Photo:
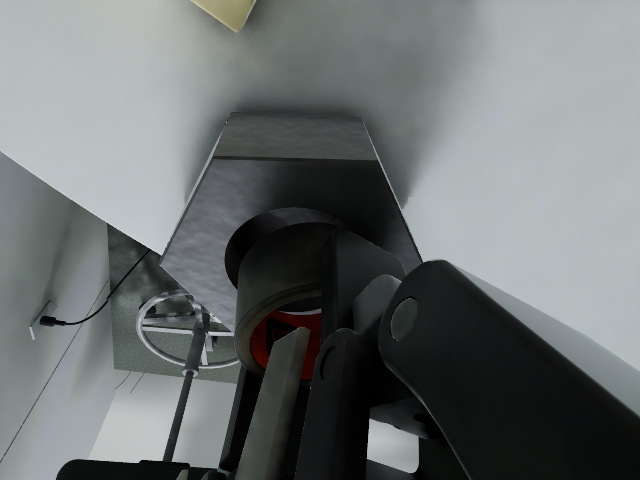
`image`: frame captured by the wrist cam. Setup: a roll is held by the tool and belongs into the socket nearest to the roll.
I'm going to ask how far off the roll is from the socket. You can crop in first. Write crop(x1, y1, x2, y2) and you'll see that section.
crop(130, 100, 440, 410)
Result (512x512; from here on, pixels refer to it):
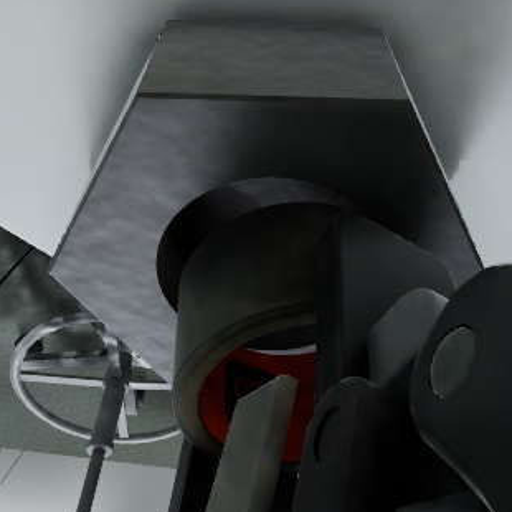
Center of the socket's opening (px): [272, 274]
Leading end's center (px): [294, 293]
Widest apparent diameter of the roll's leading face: 227 px
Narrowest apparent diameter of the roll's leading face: 165 px
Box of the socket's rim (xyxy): [156, 177, 386, 350]
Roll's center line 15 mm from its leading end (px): [302, 350]
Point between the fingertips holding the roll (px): [308, 336]
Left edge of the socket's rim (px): [156, 276]
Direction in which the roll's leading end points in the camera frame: [-0.13, -0.61, 0.78]
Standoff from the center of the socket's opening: 2.8 mm
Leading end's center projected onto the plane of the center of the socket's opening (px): [294, 283]
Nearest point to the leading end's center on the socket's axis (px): [272, 283]
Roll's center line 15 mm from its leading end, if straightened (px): [296, 350]
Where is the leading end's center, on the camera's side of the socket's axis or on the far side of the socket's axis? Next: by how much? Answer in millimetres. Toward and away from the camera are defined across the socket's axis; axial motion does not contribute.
2.8 mm to the far side
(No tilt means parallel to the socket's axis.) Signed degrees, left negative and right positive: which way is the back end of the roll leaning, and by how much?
+4.5°
